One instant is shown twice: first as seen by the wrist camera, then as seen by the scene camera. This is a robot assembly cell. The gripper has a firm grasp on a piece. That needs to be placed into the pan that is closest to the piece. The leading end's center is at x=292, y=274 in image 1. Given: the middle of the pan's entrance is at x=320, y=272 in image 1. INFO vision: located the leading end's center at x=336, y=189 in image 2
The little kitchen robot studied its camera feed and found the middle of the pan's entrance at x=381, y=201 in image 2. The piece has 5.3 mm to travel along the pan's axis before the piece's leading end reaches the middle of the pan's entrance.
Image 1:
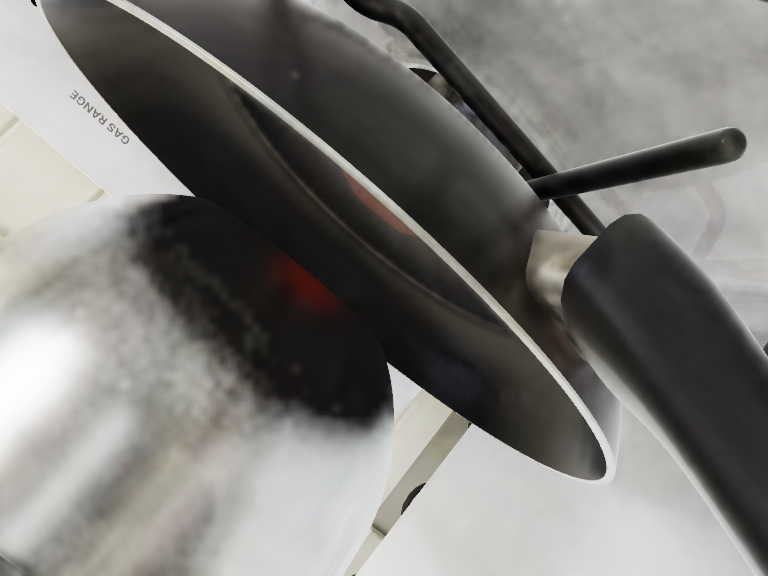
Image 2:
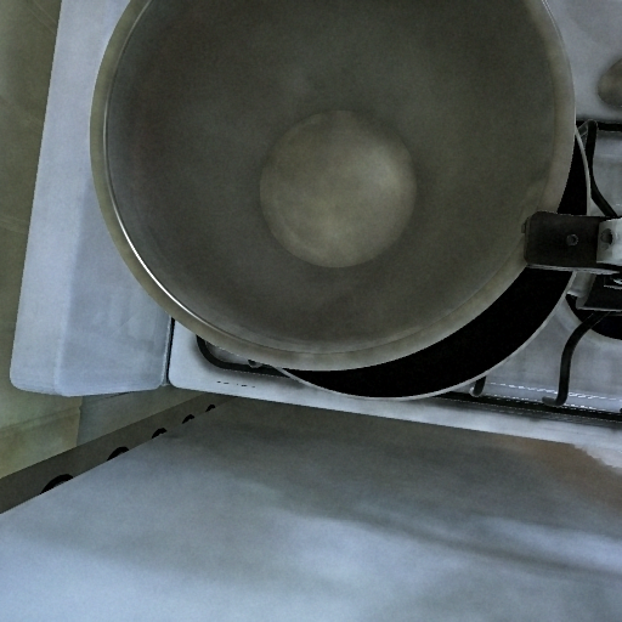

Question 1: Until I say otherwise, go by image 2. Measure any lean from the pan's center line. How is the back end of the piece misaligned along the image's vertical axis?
Tilted down

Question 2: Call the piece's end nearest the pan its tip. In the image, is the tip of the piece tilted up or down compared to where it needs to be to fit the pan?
up

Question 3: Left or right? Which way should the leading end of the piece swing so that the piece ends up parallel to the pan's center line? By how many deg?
Left, 1 degree

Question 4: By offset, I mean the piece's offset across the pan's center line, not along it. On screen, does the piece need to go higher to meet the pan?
No
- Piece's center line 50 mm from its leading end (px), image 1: x=222, y=359
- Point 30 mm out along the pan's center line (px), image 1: x=273, y=327
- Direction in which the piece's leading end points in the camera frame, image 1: [0.61, -0.77, 0.17]
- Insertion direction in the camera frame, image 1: [0.63, -0.75, 0.19]
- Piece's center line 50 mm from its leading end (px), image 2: x=330, y=168
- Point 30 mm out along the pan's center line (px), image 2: x=383, y=189
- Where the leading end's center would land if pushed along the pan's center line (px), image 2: x=337, y=191
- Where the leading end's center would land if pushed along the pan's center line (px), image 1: x=300, y=266
